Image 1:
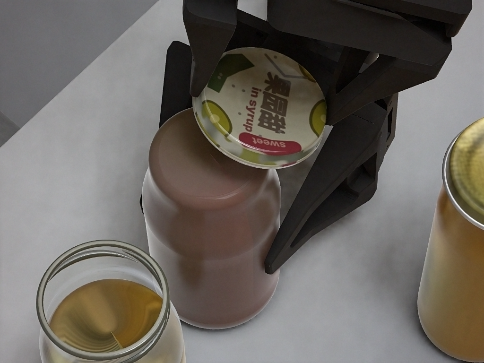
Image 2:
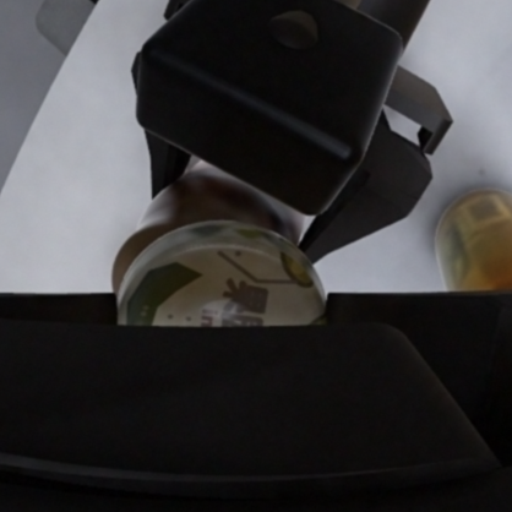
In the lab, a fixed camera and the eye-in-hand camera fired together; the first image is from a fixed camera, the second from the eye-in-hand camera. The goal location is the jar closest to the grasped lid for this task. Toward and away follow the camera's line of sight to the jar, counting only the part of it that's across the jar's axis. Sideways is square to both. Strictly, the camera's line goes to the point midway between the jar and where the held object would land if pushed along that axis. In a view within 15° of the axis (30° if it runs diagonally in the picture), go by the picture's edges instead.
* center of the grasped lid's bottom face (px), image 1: (258, 112)
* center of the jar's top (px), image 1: (209, 152)
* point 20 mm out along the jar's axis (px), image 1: (207, 127)
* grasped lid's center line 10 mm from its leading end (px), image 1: (265, 98)
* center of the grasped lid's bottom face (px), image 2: (221, 318)
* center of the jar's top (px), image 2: (177, 302)
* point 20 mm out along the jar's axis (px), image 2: (153, 336)
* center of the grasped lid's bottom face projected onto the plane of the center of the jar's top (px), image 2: (238, 286)
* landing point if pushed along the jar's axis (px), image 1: (258, 135)
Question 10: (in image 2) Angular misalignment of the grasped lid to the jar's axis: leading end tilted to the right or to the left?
left
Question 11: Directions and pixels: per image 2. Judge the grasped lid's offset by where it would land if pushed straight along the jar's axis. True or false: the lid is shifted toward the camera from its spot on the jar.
True
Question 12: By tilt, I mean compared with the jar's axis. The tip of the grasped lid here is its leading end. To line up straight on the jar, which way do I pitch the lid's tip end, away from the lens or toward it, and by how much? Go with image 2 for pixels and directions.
Toward the lens, 12°
